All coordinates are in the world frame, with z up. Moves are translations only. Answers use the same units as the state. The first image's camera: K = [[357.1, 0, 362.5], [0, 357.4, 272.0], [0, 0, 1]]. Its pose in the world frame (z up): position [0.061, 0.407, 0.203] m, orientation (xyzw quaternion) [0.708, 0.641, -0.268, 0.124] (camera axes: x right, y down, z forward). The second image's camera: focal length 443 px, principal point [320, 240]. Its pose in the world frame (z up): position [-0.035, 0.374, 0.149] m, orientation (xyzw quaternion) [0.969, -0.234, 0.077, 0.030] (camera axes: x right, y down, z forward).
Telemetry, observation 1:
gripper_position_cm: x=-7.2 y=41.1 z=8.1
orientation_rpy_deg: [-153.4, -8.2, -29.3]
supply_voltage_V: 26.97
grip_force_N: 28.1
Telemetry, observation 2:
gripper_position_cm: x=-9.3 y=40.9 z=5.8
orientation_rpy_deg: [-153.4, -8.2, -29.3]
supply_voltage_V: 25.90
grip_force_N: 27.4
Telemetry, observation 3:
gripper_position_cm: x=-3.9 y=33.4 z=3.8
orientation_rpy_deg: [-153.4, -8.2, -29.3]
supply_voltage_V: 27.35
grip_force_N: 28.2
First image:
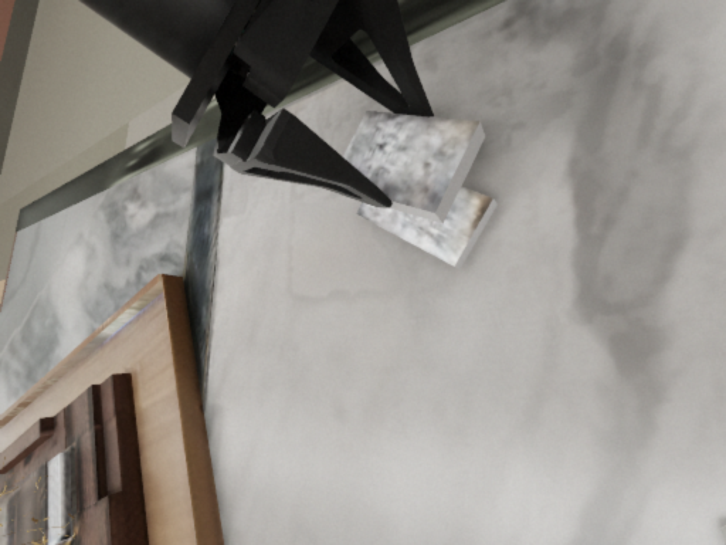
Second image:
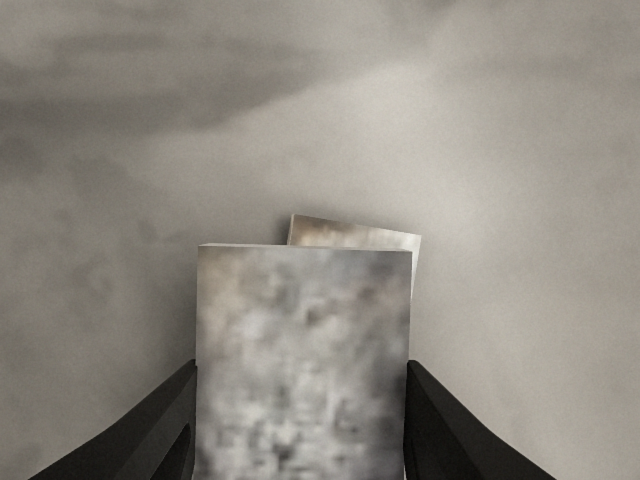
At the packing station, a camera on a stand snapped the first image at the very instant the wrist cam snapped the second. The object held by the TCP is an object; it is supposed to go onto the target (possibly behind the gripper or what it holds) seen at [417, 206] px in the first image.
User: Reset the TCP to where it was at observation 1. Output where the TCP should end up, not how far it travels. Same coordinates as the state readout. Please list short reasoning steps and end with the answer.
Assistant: Now at x=-3.9 y=33.4 z=3.8
Move by x=-3.3 y=7.7 z=4.3
x: -3.9 - 3.3 = -7.2
y: 33.4 + 7.7 = 41.1
z: 3.8 + 4.3 = 8.1
So: x=-7.2 y=41.1 z=8.1

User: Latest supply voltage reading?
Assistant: 27.35 V

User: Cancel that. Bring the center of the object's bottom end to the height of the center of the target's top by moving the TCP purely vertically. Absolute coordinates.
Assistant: x=-3.9 y=33.4 z=1.5
